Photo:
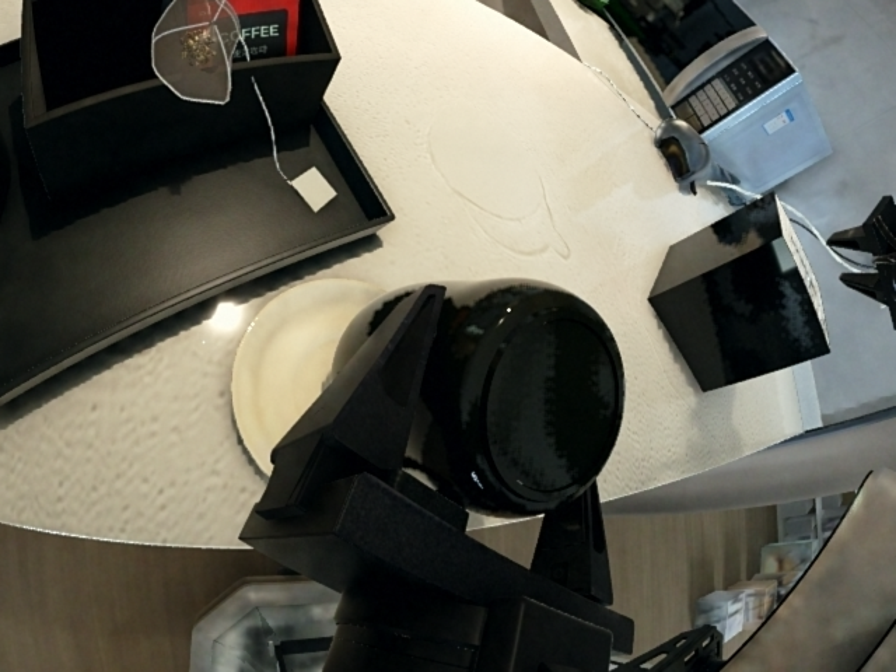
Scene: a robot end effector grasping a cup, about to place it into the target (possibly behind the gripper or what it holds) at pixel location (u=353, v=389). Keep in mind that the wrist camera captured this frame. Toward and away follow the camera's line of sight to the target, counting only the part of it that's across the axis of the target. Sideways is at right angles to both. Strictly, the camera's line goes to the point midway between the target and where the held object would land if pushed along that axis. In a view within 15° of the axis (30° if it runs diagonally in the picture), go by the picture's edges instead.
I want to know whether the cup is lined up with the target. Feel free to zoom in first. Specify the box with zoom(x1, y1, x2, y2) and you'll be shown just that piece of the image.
zoom(180, 110, 720, 650)
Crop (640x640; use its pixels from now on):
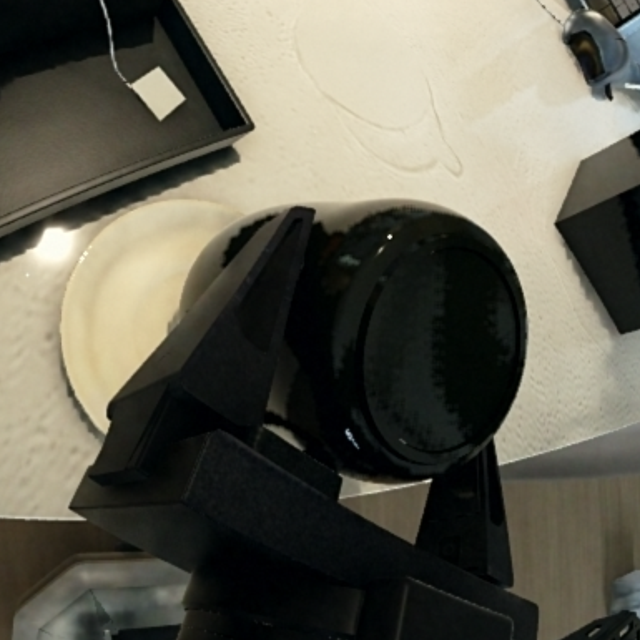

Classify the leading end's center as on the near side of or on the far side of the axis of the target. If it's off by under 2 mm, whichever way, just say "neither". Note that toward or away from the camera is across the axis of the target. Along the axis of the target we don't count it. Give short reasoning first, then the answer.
Leading end at (286, 320), target at (204, 330)
Gap along the axis ≈ 17.9 mm
Pushed straight in, it lands at (267, 329)
Its miss has a component of 55.8 px to the far side
Scale that way ≈ 2.18 px/mm
Offset = 55.8 / 2.18 = 25.6 mm
So: far side

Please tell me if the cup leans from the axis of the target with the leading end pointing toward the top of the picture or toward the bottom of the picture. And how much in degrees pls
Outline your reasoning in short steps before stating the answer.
Leading end at (286, 320)
50 mm back along its center line: (358, 334)
If it were straight, that would be at (360, 285)
The difference has a component of 41.3 px toward the bottom of the picture
At about 3.2 px/mm, that's 41.3 / 3.2 = 12.9 mm
Its tail end leans asin(12.9 / 50) = 15° that way, so its leading end points toward the top of the picture
So: 15 deg up

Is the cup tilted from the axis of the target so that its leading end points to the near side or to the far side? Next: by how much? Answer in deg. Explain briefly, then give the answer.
Leading end at (286, 320)
50 mm back along its center line: (358, 334)
If it were straight, that would be at (360, 285)
The difference has a component of 20.3 px to the near side
At about 2.52 px/mm, that's 20.3 / 2.52 = 8.1 mm
Its tail end leans asin(8.1 / 50) = 9° that way, so its leading end points to the far side
So: 9 deg to the far side
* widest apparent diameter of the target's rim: 265 px
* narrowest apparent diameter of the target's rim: 242 px
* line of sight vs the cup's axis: 27 deg
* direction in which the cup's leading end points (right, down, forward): [-0.50, 0.00, 0.87]
